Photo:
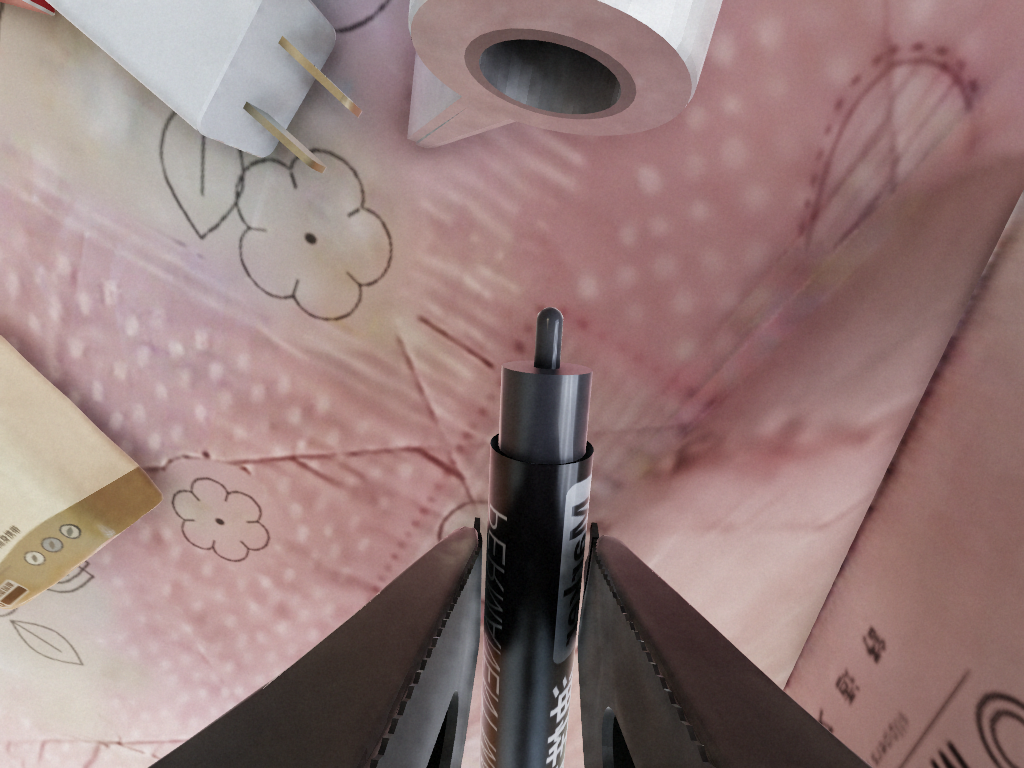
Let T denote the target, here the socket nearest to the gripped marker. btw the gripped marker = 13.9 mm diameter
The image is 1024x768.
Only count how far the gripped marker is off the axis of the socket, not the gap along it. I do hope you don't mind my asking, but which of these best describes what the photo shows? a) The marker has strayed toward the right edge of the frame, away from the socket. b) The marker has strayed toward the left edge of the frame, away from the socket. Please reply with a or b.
a
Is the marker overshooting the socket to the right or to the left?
right
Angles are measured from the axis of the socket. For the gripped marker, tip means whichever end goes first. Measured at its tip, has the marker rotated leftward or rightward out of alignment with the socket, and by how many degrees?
Leftward, 9°
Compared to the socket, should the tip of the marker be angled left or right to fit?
Right.
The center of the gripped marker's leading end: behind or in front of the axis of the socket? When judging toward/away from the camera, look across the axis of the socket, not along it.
In front
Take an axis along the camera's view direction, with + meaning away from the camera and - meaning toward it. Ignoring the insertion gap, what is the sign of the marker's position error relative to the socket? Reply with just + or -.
-
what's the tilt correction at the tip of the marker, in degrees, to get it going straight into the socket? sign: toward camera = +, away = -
+6°
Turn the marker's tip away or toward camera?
toward
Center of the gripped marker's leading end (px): (550, 306)
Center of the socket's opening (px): (549, 83)
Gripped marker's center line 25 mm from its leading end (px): (538, 490)
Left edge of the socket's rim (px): (479, 67)
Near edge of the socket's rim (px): (552, 42)
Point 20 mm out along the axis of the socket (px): (513, 265)
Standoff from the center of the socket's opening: 23.8 mm
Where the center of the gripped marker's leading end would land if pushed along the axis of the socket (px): (603, 83)
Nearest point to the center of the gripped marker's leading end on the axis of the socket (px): (507, 295)
